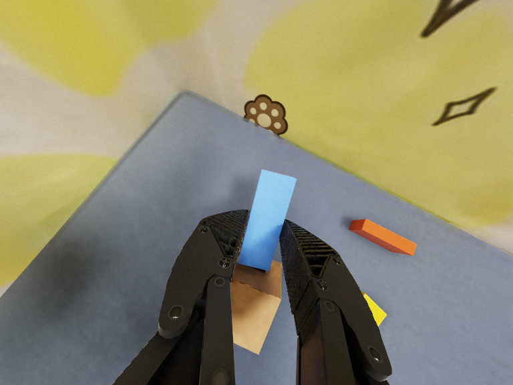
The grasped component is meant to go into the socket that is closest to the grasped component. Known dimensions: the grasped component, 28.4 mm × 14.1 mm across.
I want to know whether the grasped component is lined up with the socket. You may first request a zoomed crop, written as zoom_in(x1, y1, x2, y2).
zoom_in(170, 100, 370, 300)
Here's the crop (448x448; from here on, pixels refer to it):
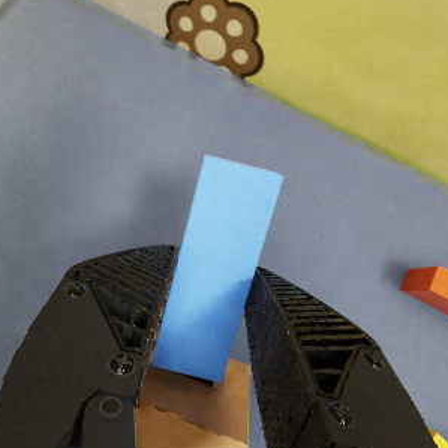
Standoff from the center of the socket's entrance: 5.1 mm
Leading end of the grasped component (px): (186, 363)
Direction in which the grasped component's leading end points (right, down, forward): [-0.24, 0.95, 0.19]
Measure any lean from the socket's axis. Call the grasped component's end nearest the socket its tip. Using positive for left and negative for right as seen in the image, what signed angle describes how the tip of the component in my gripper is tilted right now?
-3°
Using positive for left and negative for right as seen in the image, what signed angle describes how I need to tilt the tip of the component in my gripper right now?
3°
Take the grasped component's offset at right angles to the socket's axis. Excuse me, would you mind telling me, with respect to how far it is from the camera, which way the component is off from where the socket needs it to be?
Too near the camera
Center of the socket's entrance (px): (185, 363)
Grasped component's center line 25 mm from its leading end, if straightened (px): (205, 310)
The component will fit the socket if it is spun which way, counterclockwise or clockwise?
clockwise
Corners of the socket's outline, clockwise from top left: (158, 340), (220, 365), (216, 388), (147, 360)
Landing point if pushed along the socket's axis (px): (183, 374)
